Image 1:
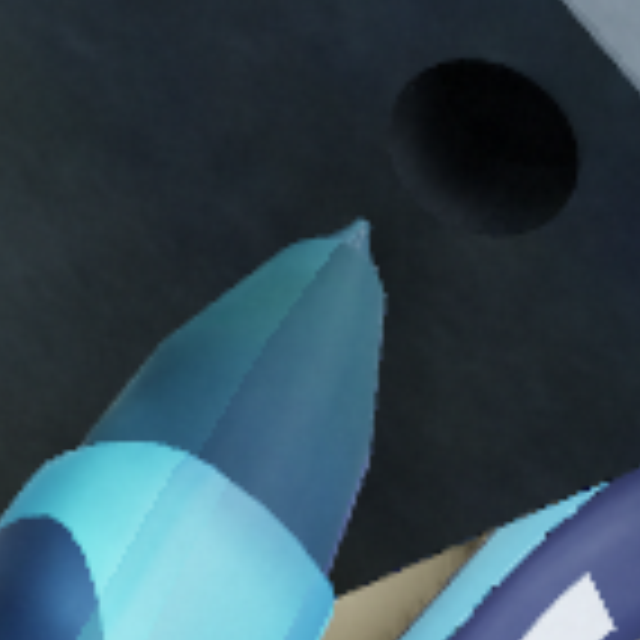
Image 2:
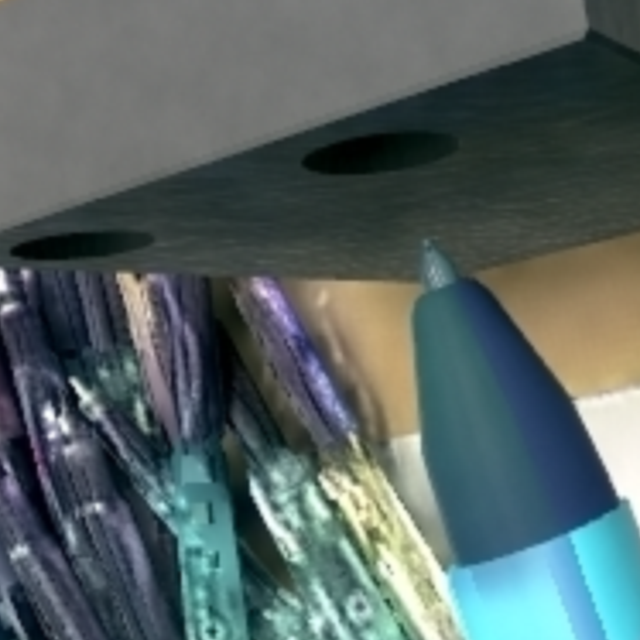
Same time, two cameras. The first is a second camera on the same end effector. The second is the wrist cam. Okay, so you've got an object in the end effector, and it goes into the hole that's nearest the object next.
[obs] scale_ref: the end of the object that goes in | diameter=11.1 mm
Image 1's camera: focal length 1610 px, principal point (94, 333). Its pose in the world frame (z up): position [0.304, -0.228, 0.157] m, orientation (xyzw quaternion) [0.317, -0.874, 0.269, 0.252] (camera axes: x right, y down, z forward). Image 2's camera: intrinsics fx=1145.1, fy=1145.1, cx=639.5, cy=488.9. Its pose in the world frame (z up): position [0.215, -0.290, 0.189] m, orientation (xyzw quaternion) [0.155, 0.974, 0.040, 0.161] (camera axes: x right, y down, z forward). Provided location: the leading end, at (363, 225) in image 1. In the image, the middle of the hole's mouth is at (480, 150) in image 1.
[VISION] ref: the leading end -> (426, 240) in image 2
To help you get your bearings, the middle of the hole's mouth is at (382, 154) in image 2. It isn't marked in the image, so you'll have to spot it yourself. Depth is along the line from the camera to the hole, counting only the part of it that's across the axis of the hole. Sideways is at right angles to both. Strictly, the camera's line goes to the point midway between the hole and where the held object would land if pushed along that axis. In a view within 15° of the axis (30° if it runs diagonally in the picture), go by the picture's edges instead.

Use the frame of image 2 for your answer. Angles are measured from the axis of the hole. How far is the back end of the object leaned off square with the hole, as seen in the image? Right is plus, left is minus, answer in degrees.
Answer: 10°
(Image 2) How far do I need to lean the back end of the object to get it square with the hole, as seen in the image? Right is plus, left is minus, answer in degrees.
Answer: -10°
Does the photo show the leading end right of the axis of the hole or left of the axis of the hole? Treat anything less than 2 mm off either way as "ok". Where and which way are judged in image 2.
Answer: Right
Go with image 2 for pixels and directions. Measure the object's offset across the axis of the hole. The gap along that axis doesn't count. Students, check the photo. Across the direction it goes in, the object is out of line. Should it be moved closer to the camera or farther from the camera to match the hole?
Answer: Closer
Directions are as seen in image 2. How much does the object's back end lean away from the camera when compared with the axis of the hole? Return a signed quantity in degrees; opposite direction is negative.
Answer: 0
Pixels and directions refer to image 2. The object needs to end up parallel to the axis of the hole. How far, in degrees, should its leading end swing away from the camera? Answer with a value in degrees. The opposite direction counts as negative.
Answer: 0
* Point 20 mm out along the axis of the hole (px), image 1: (370, 291)
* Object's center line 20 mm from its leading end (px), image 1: (250, 414)
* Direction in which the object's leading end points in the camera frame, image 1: [0.47, -0.67, 0.57]
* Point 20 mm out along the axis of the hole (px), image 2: (422, 367)
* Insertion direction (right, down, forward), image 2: [-0.17, -0.98, -0.08]
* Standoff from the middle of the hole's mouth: 0.0073 m
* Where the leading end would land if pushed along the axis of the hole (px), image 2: (412, 167)
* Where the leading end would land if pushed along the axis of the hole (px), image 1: (401, 178)
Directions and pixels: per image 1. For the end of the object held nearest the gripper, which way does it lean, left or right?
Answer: right
